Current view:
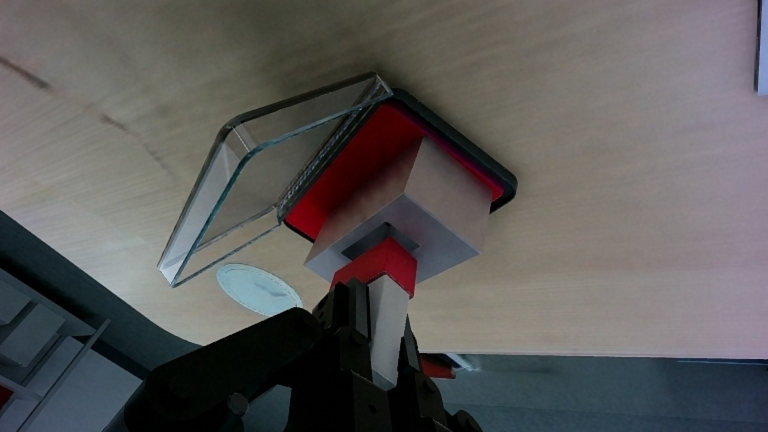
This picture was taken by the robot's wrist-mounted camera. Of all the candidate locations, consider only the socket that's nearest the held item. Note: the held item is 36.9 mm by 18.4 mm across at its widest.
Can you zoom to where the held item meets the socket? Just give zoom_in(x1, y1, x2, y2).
zoom_in(330, 190, 460, 320)
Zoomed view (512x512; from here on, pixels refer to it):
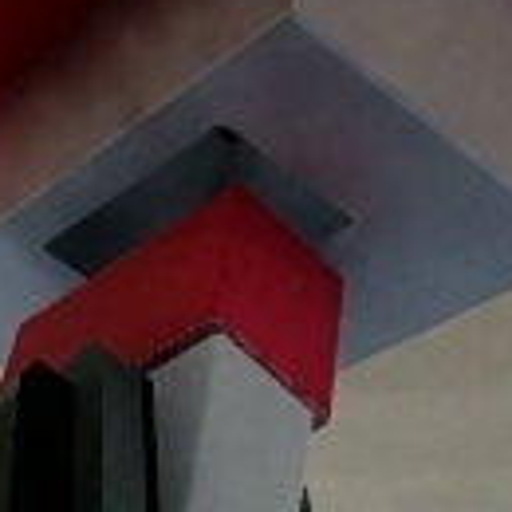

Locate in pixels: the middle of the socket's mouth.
(190, 235)

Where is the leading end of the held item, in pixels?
(177, 304)

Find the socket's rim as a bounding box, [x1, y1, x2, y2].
[40, 122, 356, 331]

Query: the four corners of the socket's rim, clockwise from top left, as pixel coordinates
(40, 247), (221, 122), (356, 222), (163, 331)

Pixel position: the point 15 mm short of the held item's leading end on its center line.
(157, 396)

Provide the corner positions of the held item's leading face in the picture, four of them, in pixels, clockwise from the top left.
(15, 326), (240, 180), (348, 281), (121, 414)

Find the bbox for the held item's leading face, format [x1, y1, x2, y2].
[15, 180, 348, 414]

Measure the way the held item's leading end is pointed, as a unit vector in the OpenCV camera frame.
[0.13, -0.58, 0.80]

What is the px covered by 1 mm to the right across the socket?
8.6

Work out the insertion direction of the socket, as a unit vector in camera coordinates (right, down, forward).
[0.28, -0.71, 0.64]

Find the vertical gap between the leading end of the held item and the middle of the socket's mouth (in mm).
5.9 mm

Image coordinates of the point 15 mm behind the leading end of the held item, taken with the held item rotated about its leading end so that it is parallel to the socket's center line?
(138, 410)

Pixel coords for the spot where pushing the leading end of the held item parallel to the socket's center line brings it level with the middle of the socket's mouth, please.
(191, 265)

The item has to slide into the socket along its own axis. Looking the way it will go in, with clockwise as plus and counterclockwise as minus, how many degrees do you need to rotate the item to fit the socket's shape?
-7.2°

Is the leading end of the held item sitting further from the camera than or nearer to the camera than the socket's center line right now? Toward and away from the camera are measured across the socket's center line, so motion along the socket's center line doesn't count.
further

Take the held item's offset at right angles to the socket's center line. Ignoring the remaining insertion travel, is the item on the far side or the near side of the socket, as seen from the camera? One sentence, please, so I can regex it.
It is on the far side.

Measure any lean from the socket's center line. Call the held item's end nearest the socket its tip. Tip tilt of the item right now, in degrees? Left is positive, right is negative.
+5.4°

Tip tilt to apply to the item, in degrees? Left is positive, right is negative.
-5.4°

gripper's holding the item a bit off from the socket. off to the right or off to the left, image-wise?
to the right

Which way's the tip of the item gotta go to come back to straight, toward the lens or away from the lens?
Toward

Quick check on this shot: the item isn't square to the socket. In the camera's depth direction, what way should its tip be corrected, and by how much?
Toward the camera, 13.3°
